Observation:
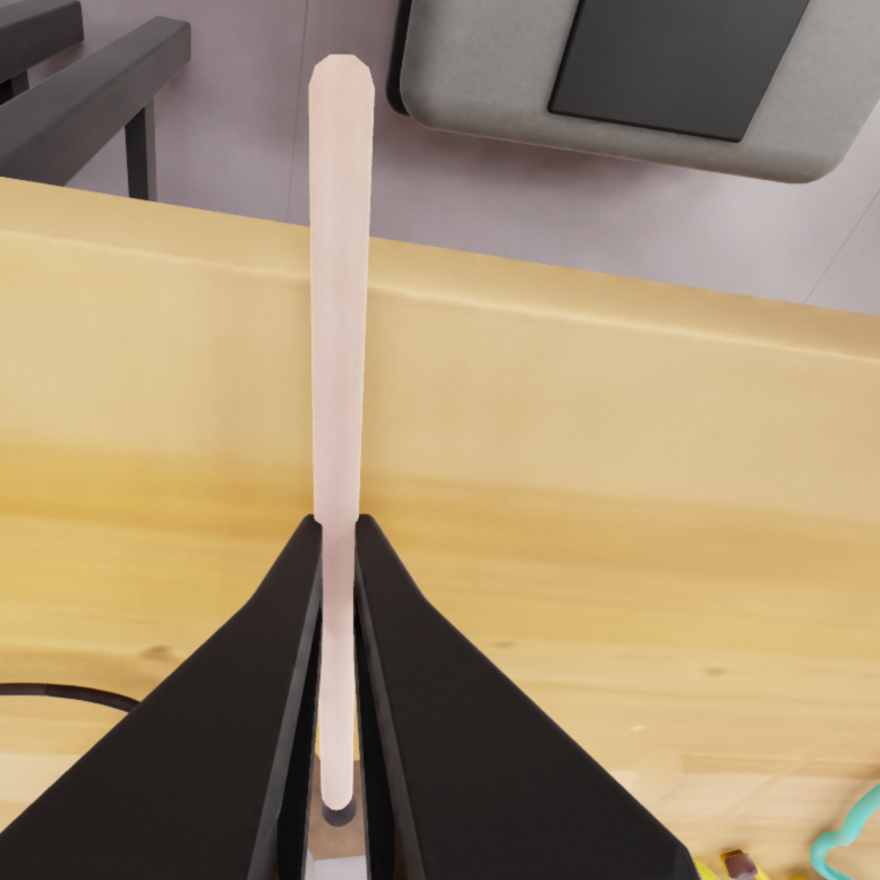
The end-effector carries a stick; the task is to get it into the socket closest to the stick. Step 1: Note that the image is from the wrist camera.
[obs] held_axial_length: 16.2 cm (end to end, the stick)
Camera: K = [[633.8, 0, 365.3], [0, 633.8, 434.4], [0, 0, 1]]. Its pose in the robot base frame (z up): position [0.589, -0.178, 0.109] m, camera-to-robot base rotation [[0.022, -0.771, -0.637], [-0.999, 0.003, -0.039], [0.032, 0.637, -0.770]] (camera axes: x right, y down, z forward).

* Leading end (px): [336, 799]
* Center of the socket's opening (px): [339, 807]
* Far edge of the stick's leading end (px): [336, 787]
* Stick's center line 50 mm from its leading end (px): [337, 675]
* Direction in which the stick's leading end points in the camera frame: [-0.03, 0.84, 0.54]
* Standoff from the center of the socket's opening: 11.5 mm
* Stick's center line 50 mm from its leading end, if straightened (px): [335, 700]
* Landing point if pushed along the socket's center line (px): [337, 817]

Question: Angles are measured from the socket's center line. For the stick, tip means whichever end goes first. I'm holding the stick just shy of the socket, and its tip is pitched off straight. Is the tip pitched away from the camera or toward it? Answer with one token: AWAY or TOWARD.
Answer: TOWARD

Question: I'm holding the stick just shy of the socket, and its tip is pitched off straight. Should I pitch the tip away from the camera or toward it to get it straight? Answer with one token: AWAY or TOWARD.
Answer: AWAY

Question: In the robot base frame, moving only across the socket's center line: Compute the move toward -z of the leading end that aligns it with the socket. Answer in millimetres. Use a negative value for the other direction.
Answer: 2.4

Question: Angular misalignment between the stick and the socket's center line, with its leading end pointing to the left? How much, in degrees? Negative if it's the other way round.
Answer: 1

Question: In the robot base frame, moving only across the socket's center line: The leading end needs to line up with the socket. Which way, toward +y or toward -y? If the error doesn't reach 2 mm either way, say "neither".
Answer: neither

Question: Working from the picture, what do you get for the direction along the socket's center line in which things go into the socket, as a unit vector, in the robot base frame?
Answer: [-1.00, 0.00, 0.00]

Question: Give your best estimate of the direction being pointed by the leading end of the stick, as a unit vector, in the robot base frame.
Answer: [-0.99, 0.01, 0.11]
